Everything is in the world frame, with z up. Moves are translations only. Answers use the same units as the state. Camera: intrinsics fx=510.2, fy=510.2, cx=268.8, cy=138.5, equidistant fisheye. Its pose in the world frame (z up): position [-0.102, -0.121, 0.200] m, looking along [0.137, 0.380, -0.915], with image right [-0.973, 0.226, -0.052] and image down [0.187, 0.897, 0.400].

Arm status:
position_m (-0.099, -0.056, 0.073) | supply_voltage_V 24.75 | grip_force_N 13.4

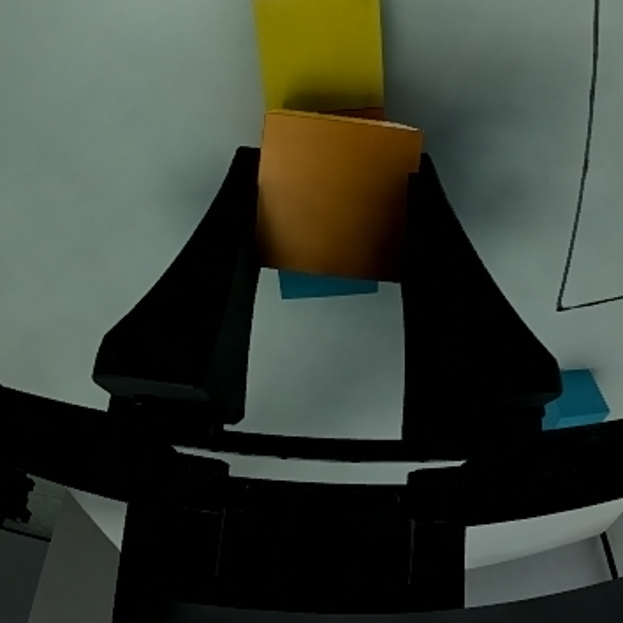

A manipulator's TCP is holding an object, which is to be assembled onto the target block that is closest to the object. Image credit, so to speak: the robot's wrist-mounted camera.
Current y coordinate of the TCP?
-0.056
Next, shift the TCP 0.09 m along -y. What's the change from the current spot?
(0.000, -0.090, 0.000)
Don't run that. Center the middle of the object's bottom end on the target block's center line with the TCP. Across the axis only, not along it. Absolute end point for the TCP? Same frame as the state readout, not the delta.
(-0.099, -0.053, 0.073)
